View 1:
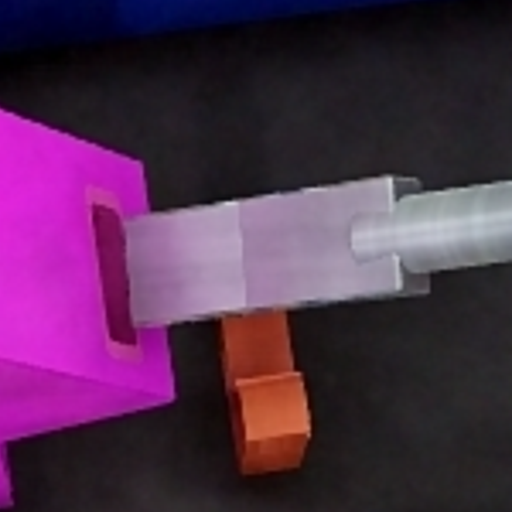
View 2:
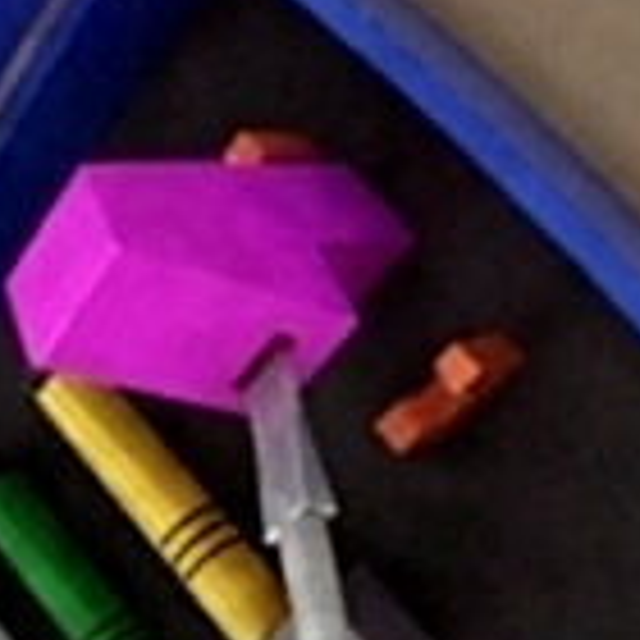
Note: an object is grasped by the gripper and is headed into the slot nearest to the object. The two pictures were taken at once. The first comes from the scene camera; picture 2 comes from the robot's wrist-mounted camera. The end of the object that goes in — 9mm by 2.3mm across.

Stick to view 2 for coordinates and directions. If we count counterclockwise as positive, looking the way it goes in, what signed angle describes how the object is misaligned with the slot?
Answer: 5°
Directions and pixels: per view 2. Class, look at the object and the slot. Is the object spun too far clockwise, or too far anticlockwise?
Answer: anticlockwise
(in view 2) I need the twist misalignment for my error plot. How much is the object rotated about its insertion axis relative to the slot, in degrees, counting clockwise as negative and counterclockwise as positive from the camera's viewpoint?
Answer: 5°
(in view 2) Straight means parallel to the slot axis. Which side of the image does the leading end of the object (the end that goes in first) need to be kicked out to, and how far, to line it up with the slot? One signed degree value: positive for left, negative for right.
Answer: 10°
